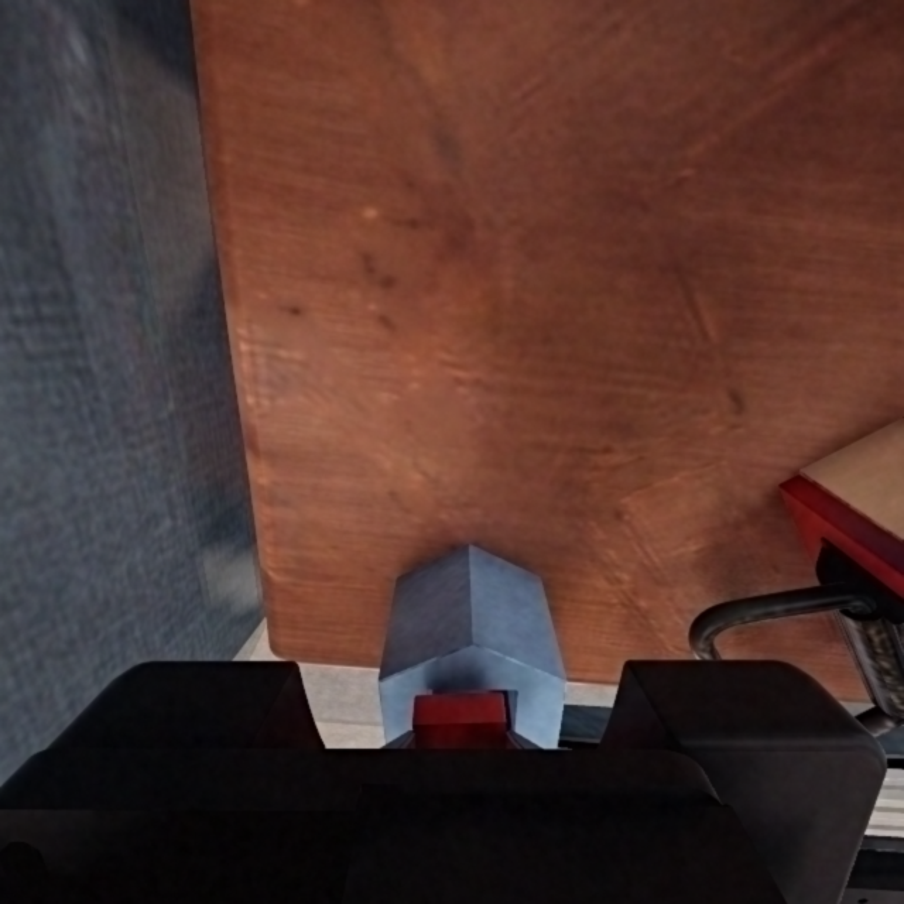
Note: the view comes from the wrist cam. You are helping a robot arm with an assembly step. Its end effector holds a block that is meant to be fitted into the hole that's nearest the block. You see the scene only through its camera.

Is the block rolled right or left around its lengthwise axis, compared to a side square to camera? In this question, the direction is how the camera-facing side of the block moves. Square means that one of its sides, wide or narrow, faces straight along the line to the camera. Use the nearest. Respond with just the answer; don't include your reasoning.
Left
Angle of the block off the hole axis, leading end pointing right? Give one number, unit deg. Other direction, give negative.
0
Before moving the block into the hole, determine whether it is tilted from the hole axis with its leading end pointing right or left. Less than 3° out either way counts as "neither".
neither
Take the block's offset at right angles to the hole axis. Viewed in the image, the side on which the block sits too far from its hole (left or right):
Left
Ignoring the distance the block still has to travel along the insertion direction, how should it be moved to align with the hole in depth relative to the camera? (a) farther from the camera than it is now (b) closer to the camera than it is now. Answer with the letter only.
a
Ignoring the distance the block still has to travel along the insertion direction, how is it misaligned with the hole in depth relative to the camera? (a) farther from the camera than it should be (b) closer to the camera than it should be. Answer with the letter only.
b
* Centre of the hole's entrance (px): [471, 718]
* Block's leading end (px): [460, 719]
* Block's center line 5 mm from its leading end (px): [460, 734]
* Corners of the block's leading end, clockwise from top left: [414, 694], [503, 691], [504, 743], [422, 746]
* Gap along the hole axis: 5.8 mm
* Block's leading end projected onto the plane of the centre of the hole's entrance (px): [460, 703]
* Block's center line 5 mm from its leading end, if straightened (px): [460, 734]
